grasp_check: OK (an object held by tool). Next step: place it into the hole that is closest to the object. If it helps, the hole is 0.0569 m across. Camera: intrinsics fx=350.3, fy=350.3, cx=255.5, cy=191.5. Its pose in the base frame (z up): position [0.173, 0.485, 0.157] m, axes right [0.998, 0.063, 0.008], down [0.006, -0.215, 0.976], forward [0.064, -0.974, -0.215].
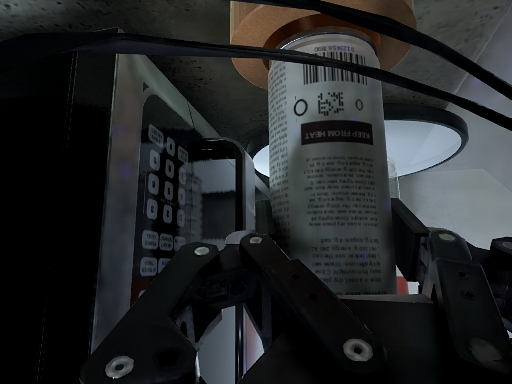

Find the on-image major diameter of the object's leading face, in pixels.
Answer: 109 px
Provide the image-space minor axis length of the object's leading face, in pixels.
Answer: 59 px
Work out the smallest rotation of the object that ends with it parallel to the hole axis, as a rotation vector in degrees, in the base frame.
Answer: [-1, 0, 0]
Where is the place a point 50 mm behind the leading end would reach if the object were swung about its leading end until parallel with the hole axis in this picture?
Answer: x=326, y=155
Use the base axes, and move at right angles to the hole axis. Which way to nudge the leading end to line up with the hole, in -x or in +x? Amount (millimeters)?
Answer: -x, 2 mm
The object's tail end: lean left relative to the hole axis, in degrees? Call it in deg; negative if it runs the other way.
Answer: +1
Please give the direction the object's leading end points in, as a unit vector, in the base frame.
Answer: [0.00, 0.02, -1.00]
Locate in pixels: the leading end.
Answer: x=321, y=60
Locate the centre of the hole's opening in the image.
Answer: x=319, y=54
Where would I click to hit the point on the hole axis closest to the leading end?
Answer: x=319, y=56
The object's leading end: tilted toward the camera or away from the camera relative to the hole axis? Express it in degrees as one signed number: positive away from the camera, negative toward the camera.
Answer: -1
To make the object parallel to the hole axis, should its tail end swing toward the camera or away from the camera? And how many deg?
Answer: Toward, 1°
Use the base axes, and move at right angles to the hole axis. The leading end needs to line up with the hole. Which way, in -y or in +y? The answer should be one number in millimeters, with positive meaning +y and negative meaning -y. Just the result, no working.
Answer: +3
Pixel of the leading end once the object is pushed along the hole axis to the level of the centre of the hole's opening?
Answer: x=321, y=57
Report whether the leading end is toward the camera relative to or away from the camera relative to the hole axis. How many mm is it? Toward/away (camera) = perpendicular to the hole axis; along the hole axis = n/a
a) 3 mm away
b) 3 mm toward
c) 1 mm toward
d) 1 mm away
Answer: a
